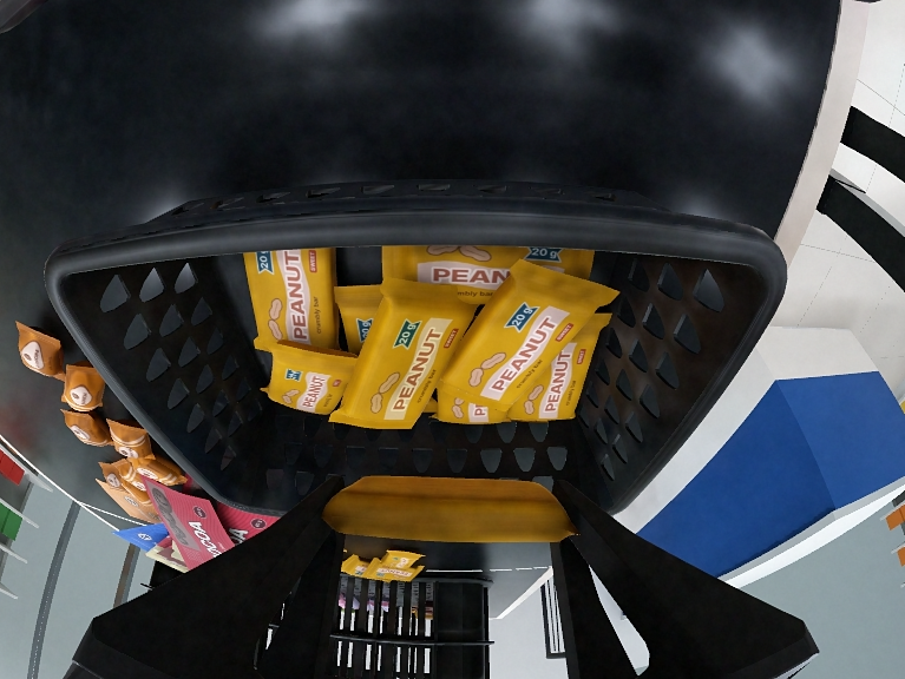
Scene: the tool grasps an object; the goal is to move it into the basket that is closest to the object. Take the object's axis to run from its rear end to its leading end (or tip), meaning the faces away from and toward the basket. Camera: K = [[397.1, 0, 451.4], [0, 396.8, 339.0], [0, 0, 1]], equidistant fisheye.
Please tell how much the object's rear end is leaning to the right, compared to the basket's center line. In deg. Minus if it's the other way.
1.2
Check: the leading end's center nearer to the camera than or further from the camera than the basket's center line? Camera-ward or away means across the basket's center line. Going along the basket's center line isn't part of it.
Nearer
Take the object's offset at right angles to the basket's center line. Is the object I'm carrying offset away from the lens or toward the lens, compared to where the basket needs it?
It's offset toward the lens.
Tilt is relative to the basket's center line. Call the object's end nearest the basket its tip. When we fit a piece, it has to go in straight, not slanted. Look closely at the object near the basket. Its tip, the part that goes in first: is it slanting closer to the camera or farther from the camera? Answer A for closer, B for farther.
A
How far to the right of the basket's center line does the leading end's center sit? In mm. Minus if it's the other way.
16.6
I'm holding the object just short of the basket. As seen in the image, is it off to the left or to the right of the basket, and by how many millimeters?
To the right, 16.6 mm
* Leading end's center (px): (450, 485)
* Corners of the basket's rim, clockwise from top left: (46, 278), (783, 270), (607, 517), (230, 506)
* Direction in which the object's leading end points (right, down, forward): [0.03, -0.98, 0.19]
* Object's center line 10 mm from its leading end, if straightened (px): (450, 521)
